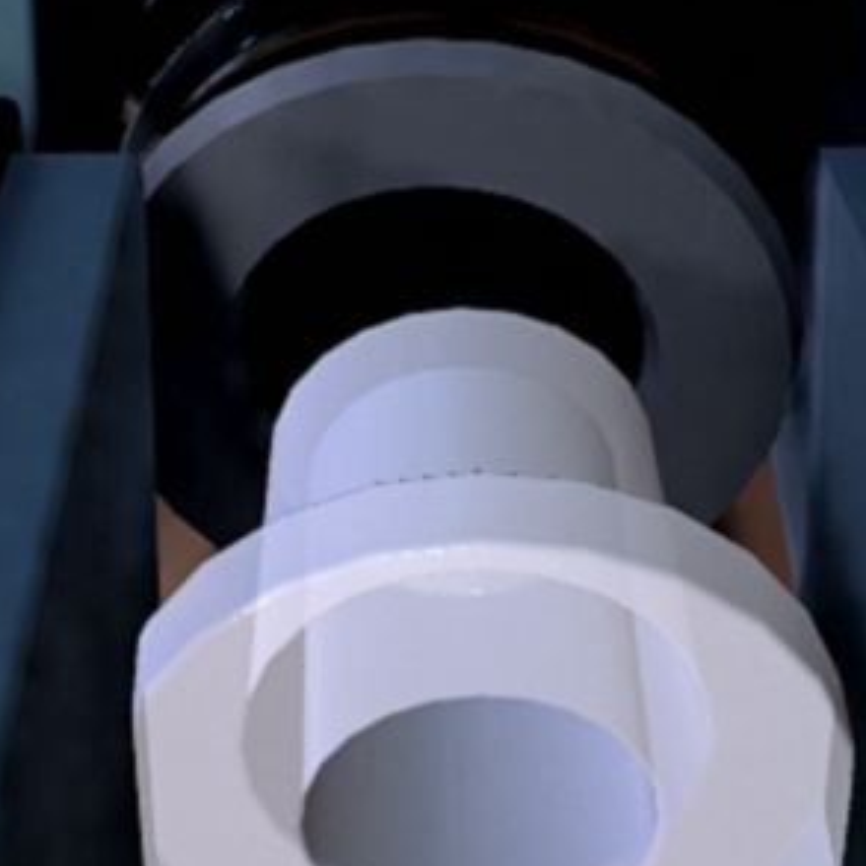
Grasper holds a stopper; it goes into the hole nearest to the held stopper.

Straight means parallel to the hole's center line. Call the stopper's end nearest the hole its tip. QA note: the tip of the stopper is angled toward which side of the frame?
Left

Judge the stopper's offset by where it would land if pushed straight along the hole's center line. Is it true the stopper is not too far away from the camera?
No

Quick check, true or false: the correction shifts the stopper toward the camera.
True

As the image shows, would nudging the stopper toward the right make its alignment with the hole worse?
Yes
